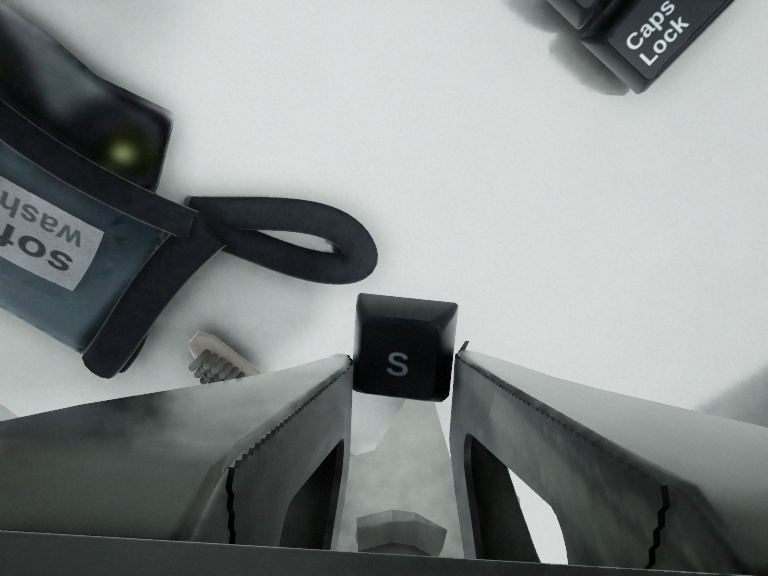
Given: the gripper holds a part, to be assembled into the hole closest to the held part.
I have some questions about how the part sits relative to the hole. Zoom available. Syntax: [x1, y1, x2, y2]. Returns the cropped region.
[180, 126, 630, 576]
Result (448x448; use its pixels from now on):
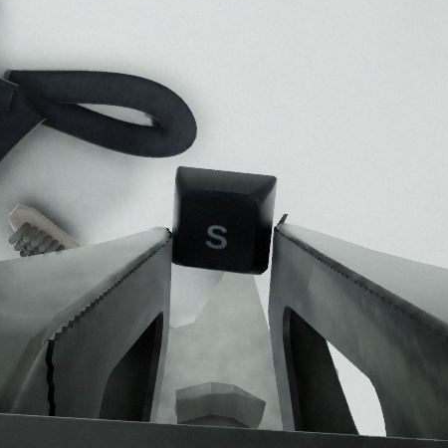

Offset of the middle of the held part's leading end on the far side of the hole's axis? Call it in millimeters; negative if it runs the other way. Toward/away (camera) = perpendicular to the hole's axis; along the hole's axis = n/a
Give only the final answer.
2.0

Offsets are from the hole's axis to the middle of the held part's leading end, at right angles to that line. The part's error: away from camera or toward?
Away from the camera.

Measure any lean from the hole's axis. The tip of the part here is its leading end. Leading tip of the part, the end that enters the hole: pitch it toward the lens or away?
Away

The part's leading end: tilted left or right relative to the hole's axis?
left

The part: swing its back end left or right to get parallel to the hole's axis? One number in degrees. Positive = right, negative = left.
-3.8
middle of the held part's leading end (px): (216, 271)
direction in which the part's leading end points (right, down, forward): [-0.07, 0.97, 0.23]
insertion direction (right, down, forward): [0.01, 0.88, 0.47]
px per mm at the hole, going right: 4.8
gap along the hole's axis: 34.5 mm
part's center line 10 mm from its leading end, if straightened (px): (217, 225)
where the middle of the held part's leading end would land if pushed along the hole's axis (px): (215, 400)
